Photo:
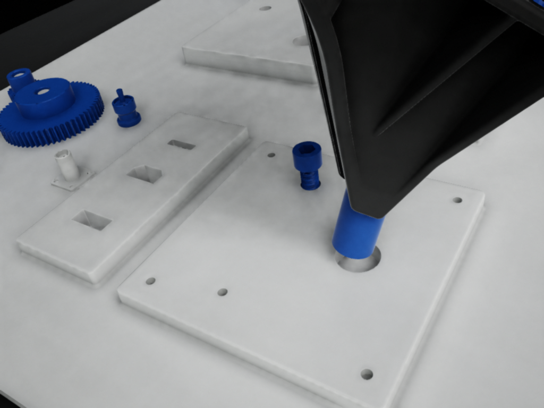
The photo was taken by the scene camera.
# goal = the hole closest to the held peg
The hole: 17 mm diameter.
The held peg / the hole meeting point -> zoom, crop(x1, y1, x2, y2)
crop(320, 190, 440, 310)
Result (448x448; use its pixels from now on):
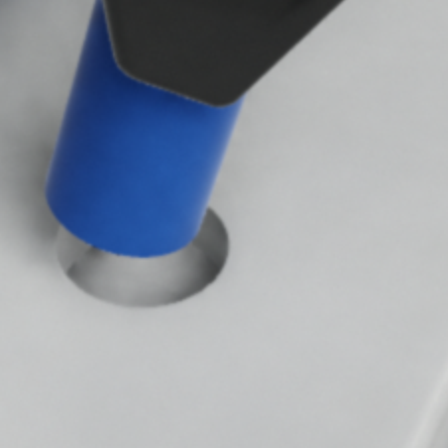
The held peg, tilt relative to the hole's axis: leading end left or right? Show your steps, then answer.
Leading end at (122, 204)
10 mm back along its center line: (145, 129)
If it were straight, that would be at (118, 130)
The difference has a component of 26.8 px right
At about 10.39 px/mm, that's 26.8 / 10.39 = 2.6 mm
Its upper end leans asin(2.6 / 10) = 15° that way, so its leading end points left
Answer: left
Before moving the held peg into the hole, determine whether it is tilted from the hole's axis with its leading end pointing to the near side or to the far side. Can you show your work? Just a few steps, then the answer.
If it were straight, the held peg would be seen about 46° from end-on
It's seen about 49° from end-on
Its upper end leans 49 - 46 = 3° to the far side, so its leading end points to the near side
Answer: near side
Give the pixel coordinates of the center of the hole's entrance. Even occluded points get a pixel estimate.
(141, 243)
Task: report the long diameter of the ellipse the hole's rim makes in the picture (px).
171 px
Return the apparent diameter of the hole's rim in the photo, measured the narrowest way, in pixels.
120 px
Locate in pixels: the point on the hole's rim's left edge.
(56, 245)
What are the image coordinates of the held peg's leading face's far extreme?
(119, 151)
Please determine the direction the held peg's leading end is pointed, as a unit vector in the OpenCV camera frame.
[-0.13, 0.77, 0.62]
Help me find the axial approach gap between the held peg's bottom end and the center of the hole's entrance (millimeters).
5.4 mm
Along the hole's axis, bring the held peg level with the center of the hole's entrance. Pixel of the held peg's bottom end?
(123, 241)
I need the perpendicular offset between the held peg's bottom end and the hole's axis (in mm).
1.8 mm
